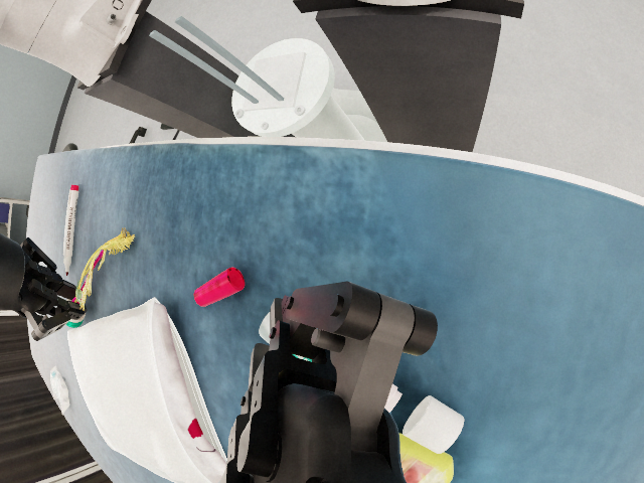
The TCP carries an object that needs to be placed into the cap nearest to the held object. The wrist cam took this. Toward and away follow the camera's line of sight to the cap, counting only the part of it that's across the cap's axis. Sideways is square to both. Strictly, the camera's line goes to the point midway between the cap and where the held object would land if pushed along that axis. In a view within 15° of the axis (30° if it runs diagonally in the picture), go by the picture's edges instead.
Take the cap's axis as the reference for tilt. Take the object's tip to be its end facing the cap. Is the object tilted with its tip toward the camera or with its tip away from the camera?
It's tilted 5° with its tip toward the camera.

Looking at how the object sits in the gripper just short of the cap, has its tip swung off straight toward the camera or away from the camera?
Its tip has swung 5° toward the camera.

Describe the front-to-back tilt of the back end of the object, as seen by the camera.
Leaning away from the camera

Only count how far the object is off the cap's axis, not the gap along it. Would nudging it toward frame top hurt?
No

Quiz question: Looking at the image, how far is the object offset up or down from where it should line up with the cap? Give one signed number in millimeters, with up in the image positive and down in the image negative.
-4.0 mm

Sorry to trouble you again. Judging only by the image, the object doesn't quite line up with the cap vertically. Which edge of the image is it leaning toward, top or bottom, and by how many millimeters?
Bottom, 4.0 mm
